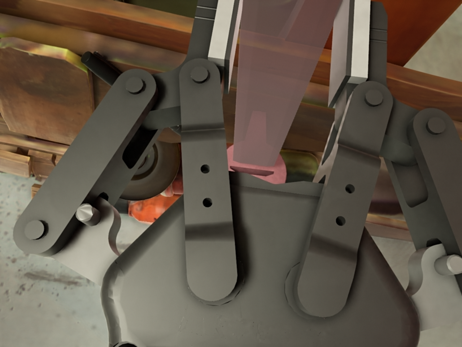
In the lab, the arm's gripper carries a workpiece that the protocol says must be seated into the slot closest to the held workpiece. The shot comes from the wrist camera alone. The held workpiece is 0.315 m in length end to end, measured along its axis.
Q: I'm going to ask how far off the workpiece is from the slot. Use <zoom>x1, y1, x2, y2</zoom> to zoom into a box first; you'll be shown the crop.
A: <zoom>170, 30, 330, 190</zoom>
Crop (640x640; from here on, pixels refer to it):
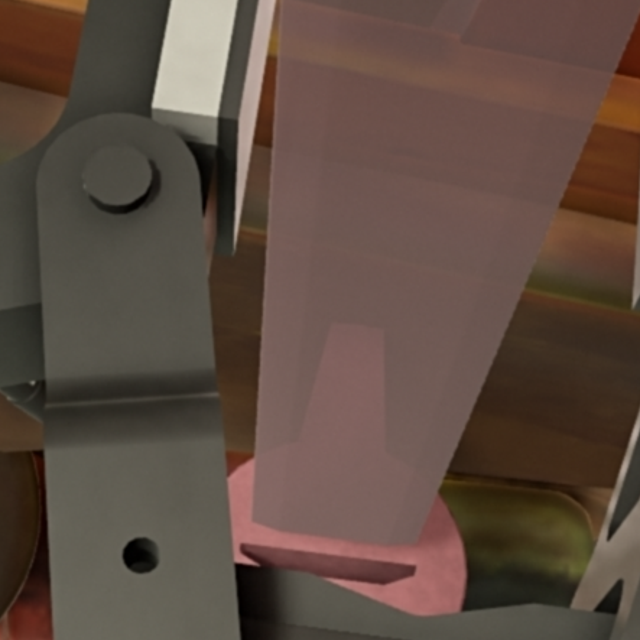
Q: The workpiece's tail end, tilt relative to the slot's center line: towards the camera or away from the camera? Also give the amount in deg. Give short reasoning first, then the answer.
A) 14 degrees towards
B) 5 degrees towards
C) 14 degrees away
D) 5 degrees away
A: Leading end at (333, 533)
50 mm back along its center line: (350, 461)
If it were straight, that would be at (348, 436)
The difference has a component of 23.4 px towards the camera
At about 5.04 px/mm, that's 23.4 / 5.04 = 4.6 mm
Its tail end leans asin(4.6 / 50) = 5° that way, so its leading end points away from the camera
So: B
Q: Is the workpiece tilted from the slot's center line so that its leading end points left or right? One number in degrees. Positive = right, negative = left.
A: -1
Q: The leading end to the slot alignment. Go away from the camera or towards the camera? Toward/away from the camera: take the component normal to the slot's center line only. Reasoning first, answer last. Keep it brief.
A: Leading end at (333, 533), slot at (327, 565)
Gap along the axis ≈ 10.8 mm
Pushed straight in, it lands at (330, 551)
Its miss has a component of 14.9 px away from the camera
Scale that way ≈ 4.35 px/mm
Offset = 14.9 / 4.35 = 3.4 mm
So: towards
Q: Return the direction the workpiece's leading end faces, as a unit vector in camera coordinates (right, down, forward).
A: [-0.01, 0.24, 0.97]
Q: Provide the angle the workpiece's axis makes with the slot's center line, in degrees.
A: 5 degrees
